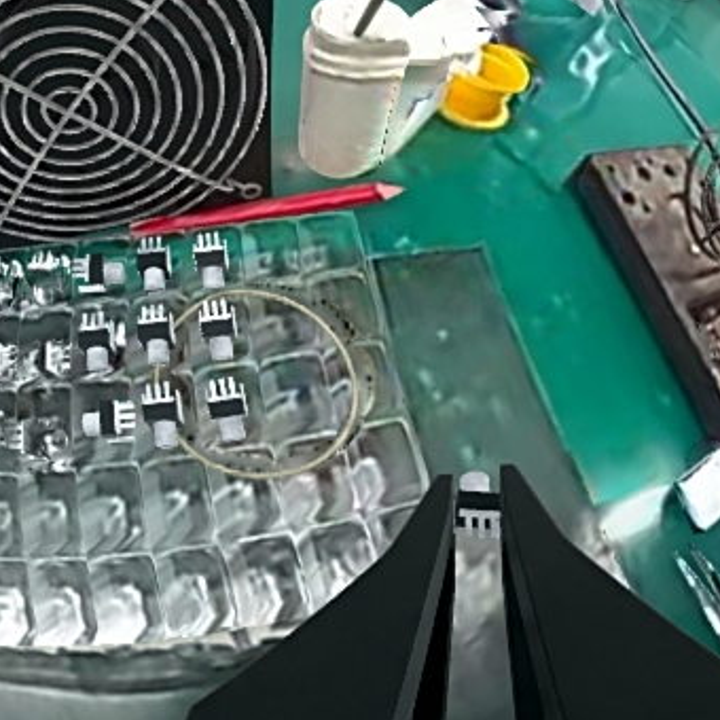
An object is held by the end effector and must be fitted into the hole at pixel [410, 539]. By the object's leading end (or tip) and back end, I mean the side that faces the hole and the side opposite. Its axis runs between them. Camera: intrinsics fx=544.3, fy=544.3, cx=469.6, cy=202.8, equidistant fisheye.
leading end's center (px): (470, 518)
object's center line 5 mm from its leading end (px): (476, 509)
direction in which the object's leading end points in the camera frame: [-0.22, 0.82, 0.53]
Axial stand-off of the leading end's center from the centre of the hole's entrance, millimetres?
Hard to tell from nearly end-on: probably 23 to 39 mm. A look from the side would help.
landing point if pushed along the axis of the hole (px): (445, 530)
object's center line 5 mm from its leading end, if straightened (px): (476, 515)
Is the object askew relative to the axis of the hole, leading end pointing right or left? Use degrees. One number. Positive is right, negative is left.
1
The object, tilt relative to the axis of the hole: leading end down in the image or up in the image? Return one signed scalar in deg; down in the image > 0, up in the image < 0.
16
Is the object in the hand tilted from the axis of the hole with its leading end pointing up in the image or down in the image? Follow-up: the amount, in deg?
16° down
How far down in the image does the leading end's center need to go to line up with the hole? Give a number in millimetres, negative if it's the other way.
3.1
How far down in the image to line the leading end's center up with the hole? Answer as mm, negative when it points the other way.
3.1
